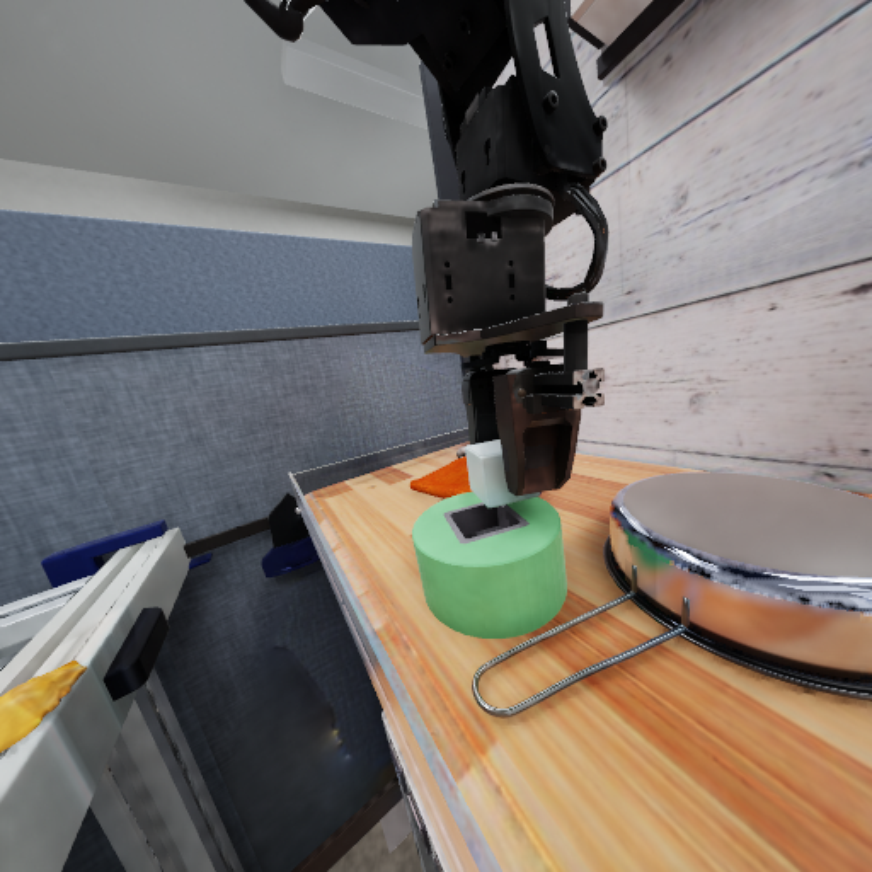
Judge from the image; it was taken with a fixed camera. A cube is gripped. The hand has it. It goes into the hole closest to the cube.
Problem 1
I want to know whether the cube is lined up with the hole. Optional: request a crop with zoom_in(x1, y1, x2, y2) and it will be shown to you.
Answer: zoom_in(370, 370, 590, 590)
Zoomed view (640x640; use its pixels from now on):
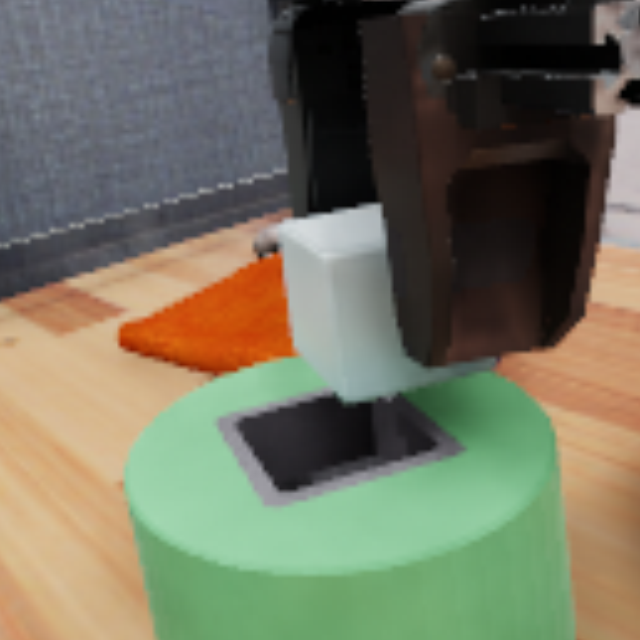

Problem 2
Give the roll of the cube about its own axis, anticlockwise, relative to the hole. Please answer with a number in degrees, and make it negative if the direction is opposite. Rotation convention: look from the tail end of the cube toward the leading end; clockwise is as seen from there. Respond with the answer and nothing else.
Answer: -2

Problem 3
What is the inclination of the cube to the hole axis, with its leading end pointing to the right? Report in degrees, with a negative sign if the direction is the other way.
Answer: -1

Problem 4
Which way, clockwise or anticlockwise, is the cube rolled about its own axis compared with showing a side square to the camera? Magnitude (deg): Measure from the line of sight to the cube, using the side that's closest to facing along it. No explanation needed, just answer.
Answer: anticlockwise, 22°
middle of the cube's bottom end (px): [388, 360]
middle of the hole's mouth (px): [329, 433]
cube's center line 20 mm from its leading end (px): [374, 242]
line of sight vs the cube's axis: 66°
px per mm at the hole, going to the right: 6.2
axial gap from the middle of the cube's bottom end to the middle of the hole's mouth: 10.6 mm
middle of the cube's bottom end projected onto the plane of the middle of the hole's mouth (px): [396, 420]
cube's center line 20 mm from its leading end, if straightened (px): [372, 242]
